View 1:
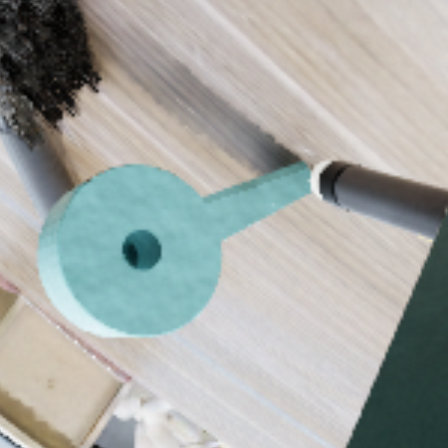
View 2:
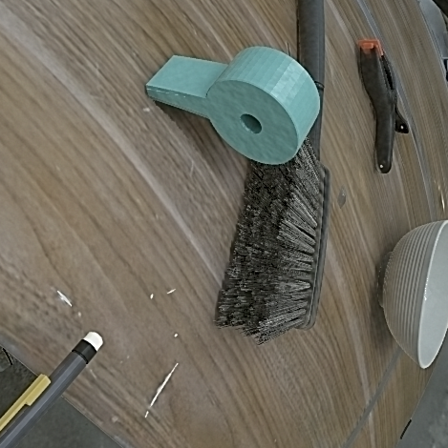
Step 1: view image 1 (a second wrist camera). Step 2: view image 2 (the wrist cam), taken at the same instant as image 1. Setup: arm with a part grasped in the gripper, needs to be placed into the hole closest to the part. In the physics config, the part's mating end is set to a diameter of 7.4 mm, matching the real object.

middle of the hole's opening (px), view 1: [142, 250]
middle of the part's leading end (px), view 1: [325, 178]
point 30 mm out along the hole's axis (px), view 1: [176, 240]
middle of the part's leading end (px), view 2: [96, 336]
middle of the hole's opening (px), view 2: [250, 123]
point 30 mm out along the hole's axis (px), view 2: [220, 166]
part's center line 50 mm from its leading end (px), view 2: [2, 444]
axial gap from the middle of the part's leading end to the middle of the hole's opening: 116.9 mm
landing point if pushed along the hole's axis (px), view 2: [253, 129]
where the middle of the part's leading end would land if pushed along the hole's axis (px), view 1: [134, 242]
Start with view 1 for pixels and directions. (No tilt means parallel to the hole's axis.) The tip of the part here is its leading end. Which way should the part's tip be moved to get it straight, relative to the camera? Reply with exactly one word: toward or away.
toward
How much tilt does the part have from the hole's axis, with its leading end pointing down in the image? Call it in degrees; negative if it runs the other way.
-16
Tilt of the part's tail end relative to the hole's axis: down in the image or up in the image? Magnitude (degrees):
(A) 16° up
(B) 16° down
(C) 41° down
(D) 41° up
B
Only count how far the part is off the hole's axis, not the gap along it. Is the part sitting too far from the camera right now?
No
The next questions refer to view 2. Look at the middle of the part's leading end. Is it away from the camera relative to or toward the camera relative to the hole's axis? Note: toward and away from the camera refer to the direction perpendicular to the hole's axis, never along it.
away
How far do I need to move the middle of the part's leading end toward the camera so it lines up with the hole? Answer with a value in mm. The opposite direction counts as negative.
1.7
